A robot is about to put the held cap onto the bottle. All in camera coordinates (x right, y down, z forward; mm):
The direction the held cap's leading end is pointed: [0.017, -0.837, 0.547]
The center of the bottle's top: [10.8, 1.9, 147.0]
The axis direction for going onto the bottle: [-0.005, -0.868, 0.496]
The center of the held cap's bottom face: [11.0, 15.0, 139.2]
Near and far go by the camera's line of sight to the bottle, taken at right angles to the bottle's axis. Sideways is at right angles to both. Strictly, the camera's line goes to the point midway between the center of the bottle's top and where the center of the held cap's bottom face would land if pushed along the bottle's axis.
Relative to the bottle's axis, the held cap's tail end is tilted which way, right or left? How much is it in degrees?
left, 1°
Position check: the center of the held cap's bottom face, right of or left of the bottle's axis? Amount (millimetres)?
right, 0.1 mm
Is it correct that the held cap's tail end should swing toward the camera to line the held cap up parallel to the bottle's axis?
no
